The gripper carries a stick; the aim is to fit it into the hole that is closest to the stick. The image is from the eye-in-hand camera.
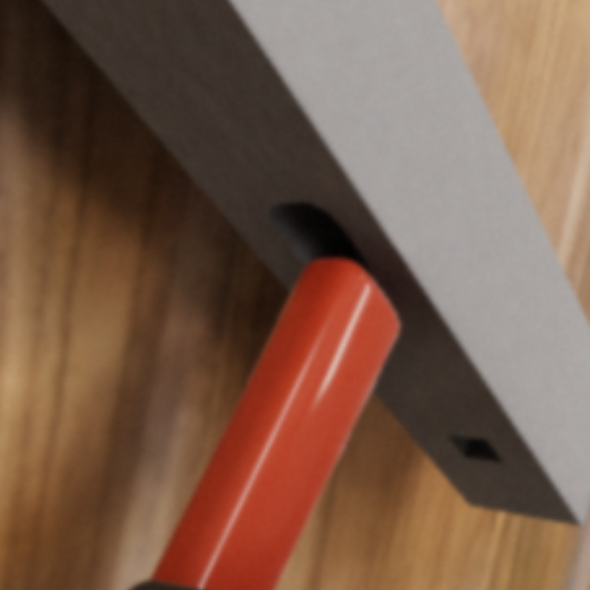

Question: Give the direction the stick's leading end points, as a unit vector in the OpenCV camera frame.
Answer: [0.37, -0.79, 0.49]

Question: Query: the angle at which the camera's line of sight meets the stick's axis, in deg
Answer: 60

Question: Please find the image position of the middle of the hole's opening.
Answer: (321, 245)

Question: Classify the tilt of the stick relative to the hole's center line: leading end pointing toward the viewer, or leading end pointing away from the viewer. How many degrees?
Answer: 0°

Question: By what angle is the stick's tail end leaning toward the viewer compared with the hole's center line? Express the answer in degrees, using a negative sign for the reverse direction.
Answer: 0

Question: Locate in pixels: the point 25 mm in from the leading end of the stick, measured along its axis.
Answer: (299, 406)

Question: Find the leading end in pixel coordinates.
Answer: (359, 285)

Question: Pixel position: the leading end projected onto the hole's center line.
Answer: (312, 262)

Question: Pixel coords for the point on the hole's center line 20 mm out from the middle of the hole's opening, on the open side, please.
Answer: (272, 336)

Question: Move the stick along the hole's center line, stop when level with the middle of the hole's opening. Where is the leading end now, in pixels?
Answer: (368, 268)
